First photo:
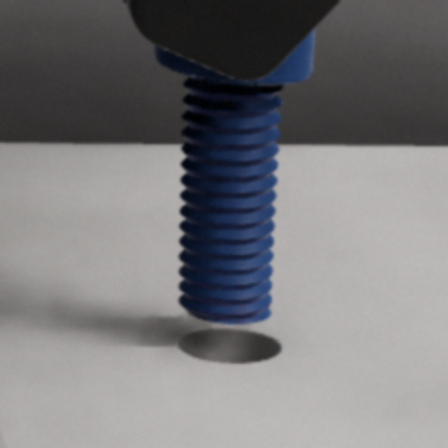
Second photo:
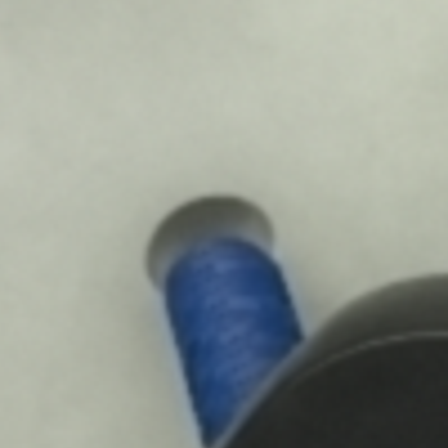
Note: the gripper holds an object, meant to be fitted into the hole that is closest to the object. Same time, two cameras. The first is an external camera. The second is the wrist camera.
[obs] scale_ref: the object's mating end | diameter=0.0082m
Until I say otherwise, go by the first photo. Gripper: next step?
It's lined up and straight, so push it straight in.
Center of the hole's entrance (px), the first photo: (229, 344)
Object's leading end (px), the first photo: (225, 310)
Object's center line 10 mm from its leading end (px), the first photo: (228, 196)
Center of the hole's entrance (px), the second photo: (211, 253)
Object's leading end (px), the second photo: (222, 286)
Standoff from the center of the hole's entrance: 3.0 mm
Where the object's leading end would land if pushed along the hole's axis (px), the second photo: (212, 258)
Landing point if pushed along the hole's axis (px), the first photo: (225, 343)
